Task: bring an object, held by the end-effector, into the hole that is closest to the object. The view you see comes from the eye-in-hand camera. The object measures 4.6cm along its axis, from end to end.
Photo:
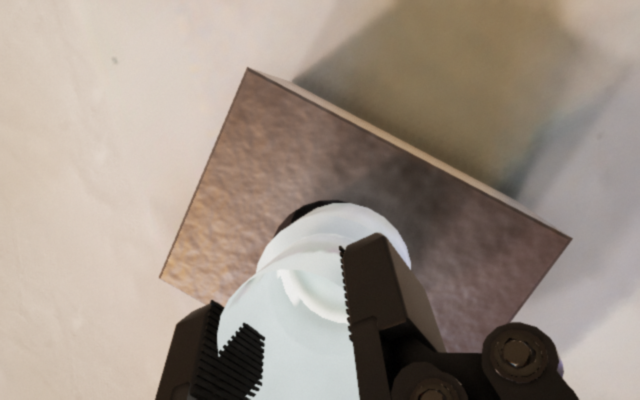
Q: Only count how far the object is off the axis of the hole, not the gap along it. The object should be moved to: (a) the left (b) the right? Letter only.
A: a
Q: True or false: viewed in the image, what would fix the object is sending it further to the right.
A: False
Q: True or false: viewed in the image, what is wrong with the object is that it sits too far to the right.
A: True
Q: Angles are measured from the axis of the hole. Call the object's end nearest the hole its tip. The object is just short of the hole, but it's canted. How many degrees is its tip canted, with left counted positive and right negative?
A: -5°
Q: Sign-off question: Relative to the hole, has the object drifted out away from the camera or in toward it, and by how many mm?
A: In toward the camera, 3 mm
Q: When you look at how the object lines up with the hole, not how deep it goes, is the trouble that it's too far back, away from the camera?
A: No
